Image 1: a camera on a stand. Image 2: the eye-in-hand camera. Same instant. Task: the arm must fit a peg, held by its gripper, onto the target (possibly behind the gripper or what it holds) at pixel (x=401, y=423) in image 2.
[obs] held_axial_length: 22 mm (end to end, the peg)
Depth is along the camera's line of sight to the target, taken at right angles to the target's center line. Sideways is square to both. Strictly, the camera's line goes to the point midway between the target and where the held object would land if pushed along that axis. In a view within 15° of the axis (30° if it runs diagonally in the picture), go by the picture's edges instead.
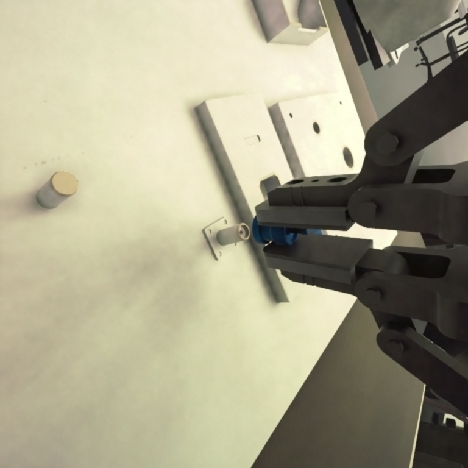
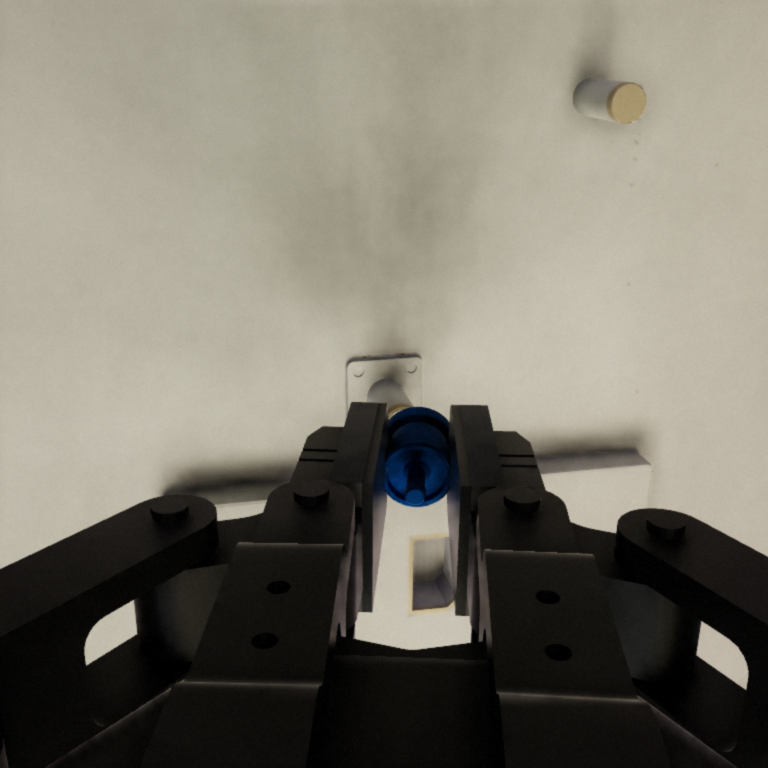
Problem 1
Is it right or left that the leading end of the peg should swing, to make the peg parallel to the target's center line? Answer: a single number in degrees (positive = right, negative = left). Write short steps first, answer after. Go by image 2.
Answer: Leading end at (418, 437)
20 mm back along its center line: (416, 490)
If it were straight, that would be at (446, 485)
The difference has a component of 29.2 px left
At about 5.71 px/mm, that's 29.2 / 5.71 = 5.1 mm
Its tail end leans asin(5.1 / 20) = 15° that way, so its leading end points right
So: -15

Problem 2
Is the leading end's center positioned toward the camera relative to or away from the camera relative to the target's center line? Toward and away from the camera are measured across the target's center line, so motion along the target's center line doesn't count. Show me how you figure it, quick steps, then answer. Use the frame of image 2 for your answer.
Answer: Image 2: leading end at (418, 437), target at (401, 423)
Image 1: leading end at (260, 227), target at (244, 231)
Let g be the gap along the axis, d the offset away from image 2's camera, and s the offset to the right in image 2
s ≈ 1.7 mm
In image 2 it looks 3.9 mm out along the axis: 0.47 g + 0.88 d - 0.01 s = 3.9
In image 1 it looks 7.0 mm out along the axis: 0.74 g + 0.51 d - 0.44 s = 7.0
Solving: g = 11.7 mm, d = -1.8 mm
So: toward
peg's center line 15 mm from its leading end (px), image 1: (291, 229)
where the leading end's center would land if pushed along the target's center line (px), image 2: (405, 413)
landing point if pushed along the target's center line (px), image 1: (240, 232)
